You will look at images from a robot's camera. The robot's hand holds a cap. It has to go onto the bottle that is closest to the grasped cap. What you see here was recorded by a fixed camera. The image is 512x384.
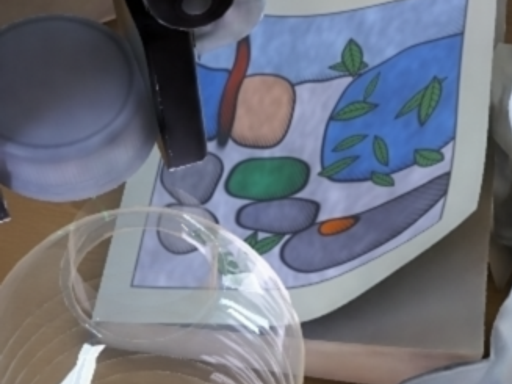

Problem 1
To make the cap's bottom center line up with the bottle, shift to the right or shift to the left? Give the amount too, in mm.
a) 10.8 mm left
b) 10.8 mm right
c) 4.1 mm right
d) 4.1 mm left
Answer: b
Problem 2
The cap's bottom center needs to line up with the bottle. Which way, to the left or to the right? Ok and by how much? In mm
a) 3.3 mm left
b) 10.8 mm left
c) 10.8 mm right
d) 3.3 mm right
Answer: c
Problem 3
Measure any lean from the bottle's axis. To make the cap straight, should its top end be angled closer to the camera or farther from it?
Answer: It should be angled farther from the camera.
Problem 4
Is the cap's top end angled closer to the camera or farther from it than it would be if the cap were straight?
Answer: It's angled closer to the camera.
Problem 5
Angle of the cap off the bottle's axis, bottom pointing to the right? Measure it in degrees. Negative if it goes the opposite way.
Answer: 7
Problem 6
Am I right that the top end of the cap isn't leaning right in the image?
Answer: Yes
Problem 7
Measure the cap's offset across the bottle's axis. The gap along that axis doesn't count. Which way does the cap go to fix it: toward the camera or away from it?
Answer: Toward the camera, 15.9 mm.
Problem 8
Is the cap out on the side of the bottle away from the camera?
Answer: Yes
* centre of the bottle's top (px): [145, 270]
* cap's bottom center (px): [67, 125]
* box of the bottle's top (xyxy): [59, 203, 227, 343]
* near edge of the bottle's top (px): [150, 343]
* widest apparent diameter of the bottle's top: 167 px
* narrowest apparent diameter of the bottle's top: 140 px
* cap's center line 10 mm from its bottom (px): [54, 88]
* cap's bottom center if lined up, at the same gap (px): [144, 207]
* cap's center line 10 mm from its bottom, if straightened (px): [63, 86]
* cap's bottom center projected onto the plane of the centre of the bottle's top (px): [74, 194]
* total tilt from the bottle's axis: 7°
